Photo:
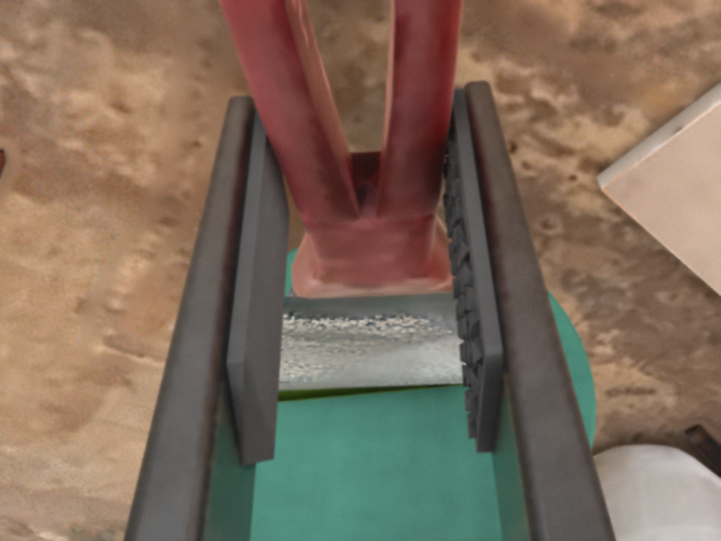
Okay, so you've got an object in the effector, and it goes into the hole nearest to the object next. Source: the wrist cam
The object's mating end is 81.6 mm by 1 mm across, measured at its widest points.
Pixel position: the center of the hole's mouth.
(390, 386)
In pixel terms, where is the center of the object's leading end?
(391, 384)
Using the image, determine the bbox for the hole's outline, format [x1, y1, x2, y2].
[261, 371, 519, 401]
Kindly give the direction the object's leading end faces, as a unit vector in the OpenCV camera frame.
[0.07, 0.40, 0.91]
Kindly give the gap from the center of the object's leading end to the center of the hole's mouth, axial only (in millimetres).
1.4
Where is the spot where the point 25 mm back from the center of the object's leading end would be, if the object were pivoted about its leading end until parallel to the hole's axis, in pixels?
(389, 348)
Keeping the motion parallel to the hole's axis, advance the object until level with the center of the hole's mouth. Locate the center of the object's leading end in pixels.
(391, 386)
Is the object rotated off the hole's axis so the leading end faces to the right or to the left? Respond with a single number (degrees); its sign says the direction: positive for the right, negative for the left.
0.9
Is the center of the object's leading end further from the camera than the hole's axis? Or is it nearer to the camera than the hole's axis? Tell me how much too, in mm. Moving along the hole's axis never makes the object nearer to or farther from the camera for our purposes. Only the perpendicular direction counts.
0.1 mm nearer
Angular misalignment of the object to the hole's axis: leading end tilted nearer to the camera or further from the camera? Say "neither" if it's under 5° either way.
Further
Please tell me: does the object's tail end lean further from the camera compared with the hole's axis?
No
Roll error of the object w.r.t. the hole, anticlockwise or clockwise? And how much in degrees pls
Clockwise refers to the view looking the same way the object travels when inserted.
3.8° clockwise
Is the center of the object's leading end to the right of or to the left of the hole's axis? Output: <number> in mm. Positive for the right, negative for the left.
0.5
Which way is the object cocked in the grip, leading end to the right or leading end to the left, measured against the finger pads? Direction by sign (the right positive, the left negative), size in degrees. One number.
0.4
